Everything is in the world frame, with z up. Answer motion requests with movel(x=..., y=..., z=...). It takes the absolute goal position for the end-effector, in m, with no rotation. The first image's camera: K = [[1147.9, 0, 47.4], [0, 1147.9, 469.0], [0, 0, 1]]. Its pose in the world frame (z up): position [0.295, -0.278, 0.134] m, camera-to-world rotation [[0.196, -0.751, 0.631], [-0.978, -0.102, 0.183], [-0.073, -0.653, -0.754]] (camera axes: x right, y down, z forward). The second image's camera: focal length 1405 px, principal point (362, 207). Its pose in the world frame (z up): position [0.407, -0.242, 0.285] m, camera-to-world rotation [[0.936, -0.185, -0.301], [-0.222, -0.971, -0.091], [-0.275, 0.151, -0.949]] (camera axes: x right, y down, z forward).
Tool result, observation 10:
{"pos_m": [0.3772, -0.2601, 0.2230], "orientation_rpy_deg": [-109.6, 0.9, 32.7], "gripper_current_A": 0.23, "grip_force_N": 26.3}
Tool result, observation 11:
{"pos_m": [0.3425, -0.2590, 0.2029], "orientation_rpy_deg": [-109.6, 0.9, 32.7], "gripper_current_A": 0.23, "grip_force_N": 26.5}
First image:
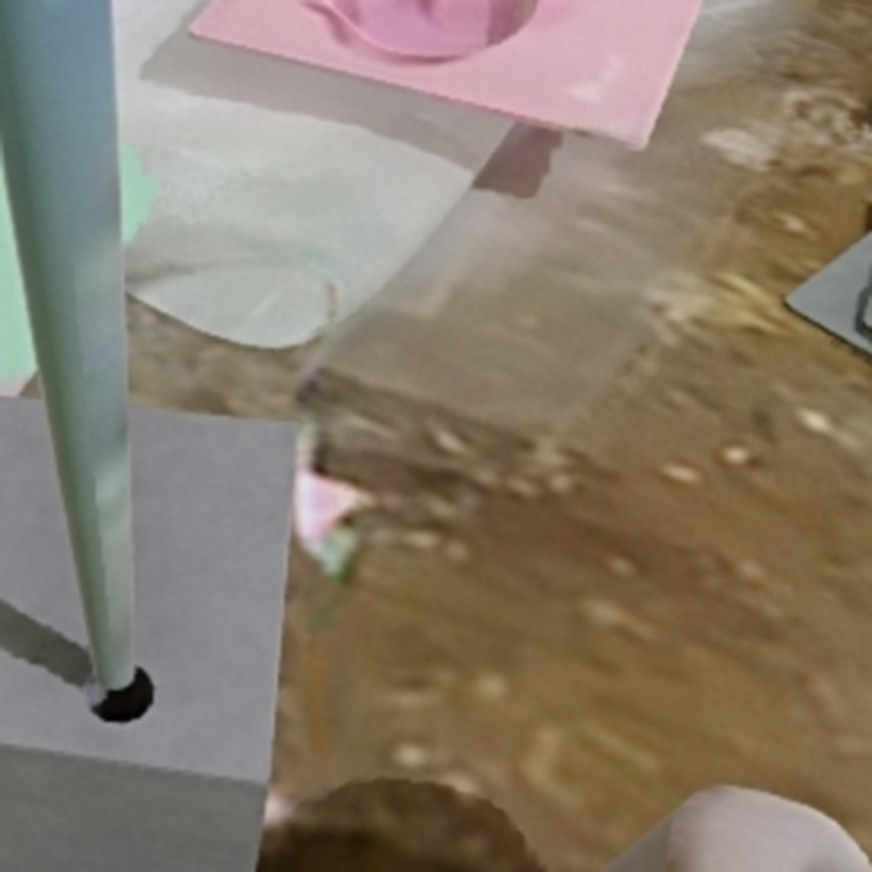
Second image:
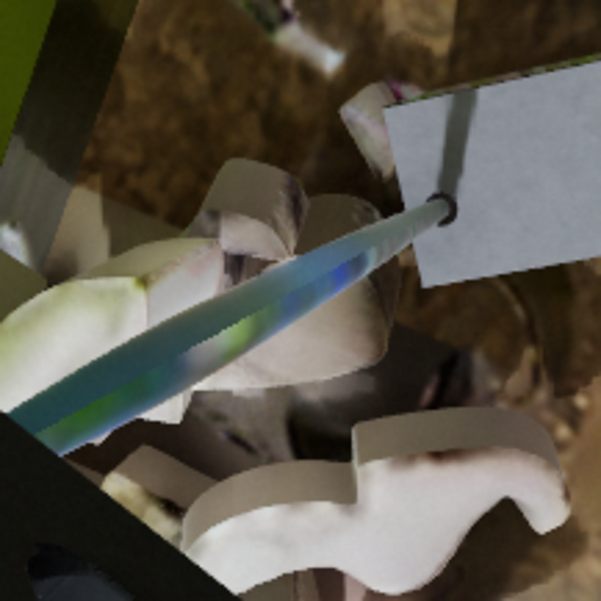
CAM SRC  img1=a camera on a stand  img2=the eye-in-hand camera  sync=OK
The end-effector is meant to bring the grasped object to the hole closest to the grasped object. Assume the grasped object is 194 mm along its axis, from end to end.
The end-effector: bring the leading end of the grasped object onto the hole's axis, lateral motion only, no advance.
movel(x=0.3420, y=-0.2594, z=0.2029)

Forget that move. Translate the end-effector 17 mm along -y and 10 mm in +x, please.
movel(x=0.3525, y=-0.2760, z=0.2029)
